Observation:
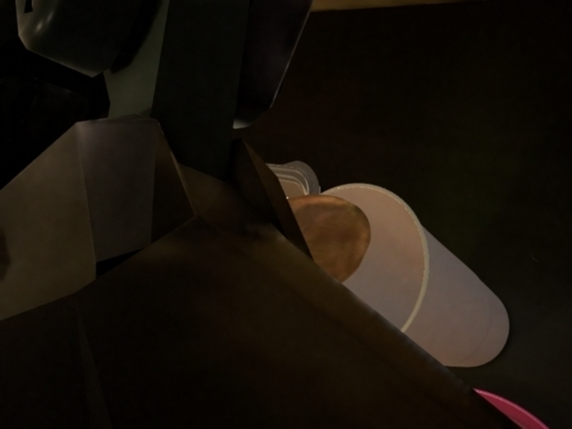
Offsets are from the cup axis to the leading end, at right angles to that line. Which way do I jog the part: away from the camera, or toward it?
away

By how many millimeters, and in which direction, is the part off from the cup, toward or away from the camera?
12 mm toward the camera

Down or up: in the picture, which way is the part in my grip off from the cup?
up

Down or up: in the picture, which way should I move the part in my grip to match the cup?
down

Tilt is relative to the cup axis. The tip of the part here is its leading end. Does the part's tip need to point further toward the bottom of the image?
Yes

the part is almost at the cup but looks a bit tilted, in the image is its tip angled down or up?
its tip is angled up.

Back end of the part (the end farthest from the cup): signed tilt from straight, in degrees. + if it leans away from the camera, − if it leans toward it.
-8.9°

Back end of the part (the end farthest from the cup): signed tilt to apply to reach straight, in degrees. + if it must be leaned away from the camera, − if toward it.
8.9°

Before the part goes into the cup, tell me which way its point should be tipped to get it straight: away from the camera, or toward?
Toward
